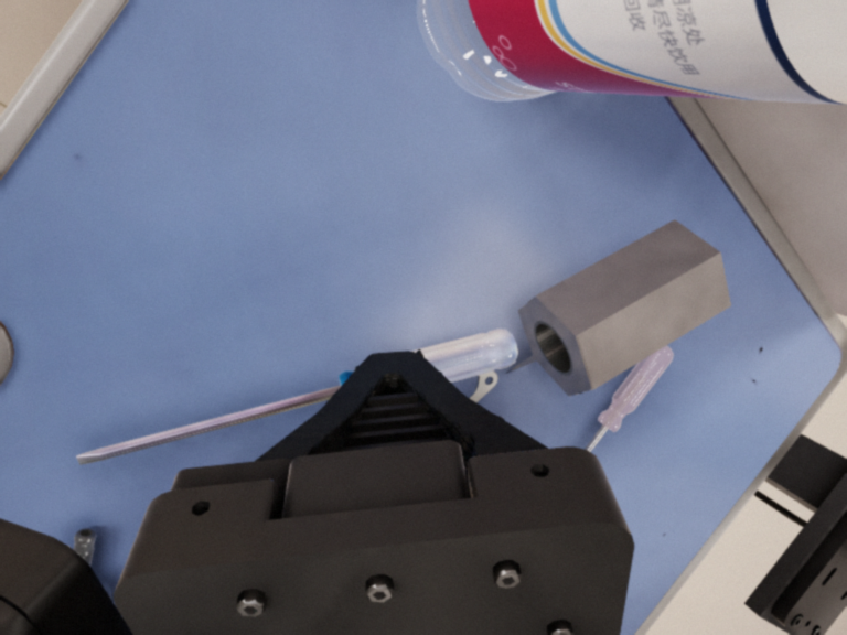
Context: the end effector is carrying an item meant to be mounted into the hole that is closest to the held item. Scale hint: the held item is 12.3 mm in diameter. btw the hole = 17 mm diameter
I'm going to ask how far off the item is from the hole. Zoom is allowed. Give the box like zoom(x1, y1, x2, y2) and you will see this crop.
zoom(400, 240, 610, 450)
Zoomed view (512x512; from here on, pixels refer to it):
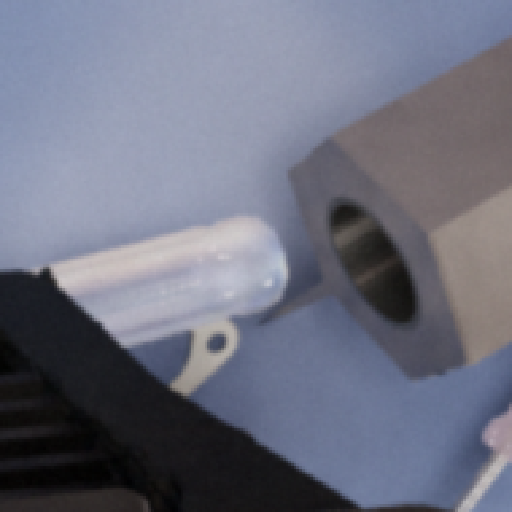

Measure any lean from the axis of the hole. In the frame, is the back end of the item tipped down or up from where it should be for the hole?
up

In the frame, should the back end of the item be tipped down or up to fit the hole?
down

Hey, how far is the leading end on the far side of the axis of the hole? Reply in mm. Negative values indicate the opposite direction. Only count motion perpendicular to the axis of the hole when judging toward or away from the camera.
3.8

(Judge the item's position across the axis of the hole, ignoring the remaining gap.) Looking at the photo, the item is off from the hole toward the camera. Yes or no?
No
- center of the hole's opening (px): (372, 264)
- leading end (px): (278, 255)
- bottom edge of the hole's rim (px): (407, 322)
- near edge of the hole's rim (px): (397, 251)
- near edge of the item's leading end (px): (290, 248)
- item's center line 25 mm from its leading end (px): (95, 304)
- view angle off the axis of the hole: 67°
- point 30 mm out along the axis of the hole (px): (174, 378)
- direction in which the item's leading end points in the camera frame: [0.95, -0.23, 0.22]
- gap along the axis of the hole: 8.9 mm
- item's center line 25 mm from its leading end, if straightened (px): (113, 348)
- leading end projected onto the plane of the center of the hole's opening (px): (334, 223)
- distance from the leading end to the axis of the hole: 7.8 mm
